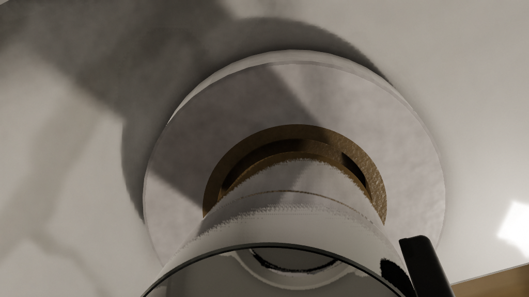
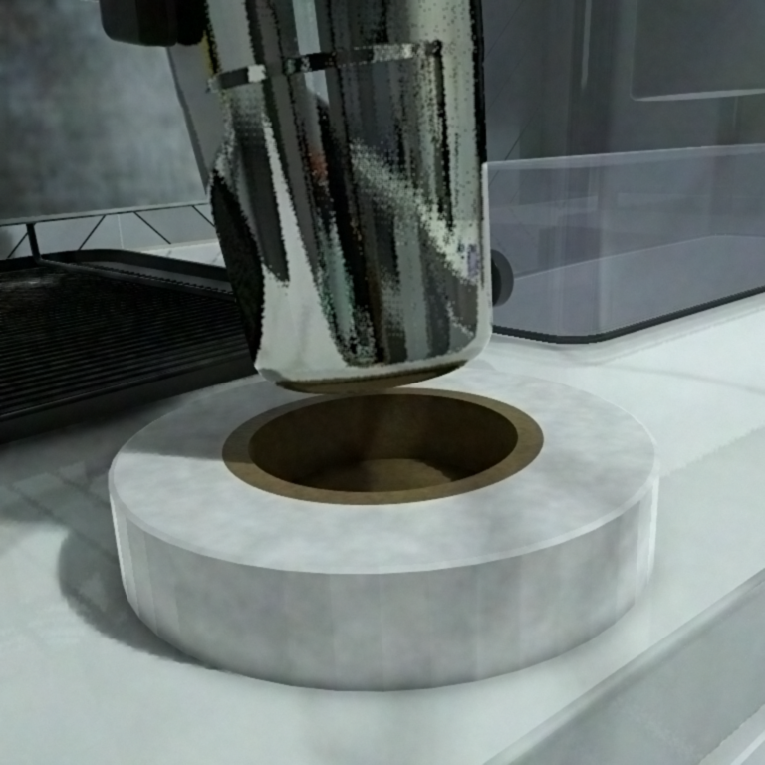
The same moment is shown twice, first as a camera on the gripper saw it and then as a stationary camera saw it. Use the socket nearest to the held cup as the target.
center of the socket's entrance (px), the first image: [294, 211]
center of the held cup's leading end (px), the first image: [297, 218]
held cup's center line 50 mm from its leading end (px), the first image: [289, 286]
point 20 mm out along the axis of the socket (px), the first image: [295, 236]
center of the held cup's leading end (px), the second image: [376, 367]
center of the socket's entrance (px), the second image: [382, 435]
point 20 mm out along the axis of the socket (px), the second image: [379, 349]
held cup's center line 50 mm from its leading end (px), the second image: [343, 140]
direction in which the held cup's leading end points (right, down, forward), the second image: [0.14, 0.96, 0.24]
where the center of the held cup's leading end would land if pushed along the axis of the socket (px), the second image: [379, 428]
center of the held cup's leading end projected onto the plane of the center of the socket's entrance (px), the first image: [296, 201]
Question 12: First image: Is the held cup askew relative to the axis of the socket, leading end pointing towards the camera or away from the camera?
away
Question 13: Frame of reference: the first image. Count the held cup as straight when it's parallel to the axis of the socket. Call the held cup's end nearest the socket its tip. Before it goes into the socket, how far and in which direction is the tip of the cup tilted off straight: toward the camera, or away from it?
4.7° away from the camera
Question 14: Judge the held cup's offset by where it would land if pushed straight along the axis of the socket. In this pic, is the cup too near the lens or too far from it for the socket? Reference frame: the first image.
Too near
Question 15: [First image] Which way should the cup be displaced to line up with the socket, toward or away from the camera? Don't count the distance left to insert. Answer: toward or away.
away
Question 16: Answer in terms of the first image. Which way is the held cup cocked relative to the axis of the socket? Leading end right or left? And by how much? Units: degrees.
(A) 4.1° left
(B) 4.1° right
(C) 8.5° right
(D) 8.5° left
B
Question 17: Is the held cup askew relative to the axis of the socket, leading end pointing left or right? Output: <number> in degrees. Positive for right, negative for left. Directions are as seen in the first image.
4.1
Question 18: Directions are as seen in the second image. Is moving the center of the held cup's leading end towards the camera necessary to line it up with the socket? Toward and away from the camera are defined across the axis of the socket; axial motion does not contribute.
yes
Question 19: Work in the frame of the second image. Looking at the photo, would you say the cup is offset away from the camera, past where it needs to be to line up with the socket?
Yes
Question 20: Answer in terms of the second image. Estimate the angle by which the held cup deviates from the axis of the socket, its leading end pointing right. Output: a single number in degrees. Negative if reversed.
5.6
